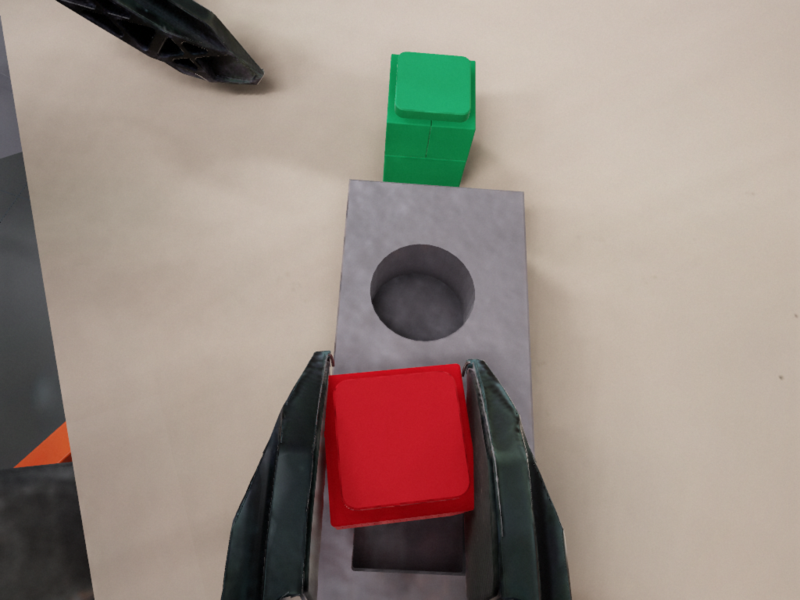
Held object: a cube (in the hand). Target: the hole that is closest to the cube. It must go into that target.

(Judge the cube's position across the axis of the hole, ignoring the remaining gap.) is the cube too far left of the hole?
yes
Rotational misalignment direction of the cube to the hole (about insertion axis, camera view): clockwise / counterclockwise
counterclockwise
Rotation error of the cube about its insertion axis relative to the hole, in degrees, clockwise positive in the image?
-9
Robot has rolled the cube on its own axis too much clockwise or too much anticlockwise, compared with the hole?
anticlockwise
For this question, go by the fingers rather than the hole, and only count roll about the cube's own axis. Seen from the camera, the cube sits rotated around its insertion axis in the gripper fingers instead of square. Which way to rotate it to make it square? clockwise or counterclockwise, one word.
clockwise
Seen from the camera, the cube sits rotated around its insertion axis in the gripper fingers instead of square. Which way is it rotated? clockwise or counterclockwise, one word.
counterclockwise
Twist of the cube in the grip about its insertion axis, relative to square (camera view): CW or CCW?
CCW
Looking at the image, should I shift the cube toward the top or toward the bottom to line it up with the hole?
Shift it toward the bottom of the image.
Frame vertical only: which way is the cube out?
Toward the top
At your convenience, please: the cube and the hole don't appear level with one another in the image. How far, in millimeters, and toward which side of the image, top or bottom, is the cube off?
Toward the top, 11.6 mm
